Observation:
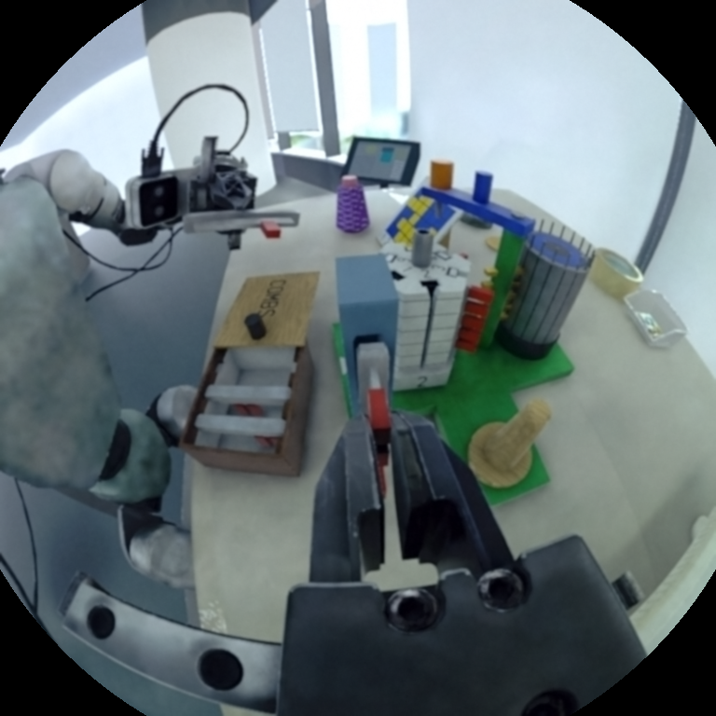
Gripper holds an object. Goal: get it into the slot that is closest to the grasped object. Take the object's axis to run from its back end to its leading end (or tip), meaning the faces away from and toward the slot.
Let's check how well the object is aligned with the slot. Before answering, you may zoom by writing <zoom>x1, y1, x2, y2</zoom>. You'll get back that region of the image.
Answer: <zoom>220, 280, 480, 540</zoom>
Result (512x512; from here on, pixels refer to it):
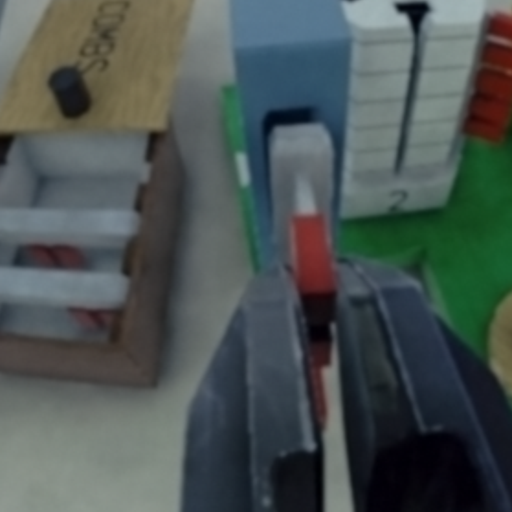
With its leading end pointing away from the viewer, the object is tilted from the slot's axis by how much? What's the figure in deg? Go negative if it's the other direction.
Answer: 14
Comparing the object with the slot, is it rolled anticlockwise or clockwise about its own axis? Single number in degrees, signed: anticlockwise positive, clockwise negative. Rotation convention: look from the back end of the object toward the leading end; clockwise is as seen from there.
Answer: -1
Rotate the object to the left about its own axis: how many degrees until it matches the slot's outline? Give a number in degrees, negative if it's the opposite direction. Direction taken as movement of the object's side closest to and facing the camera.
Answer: 1
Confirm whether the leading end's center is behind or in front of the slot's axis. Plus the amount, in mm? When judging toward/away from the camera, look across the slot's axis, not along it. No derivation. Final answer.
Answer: 1.5 mm behind
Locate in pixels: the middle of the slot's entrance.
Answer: [296, 224]
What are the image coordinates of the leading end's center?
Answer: [300, 264]
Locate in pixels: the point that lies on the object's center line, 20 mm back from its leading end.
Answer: [308, 329]
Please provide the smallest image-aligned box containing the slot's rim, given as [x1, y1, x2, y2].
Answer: [260, 105, 325, 297]
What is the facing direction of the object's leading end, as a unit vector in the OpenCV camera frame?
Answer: [-0.05, -0.58, 0.81]
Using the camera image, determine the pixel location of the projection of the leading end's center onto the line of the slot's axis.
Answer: [301, 261]
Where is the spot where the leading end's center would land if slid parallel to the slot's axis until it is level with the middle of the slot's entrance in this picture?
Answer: [295, 227]
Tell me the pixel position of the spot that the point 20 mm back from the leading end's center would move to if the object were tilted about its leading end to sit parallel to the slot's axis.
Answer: [310, 340]
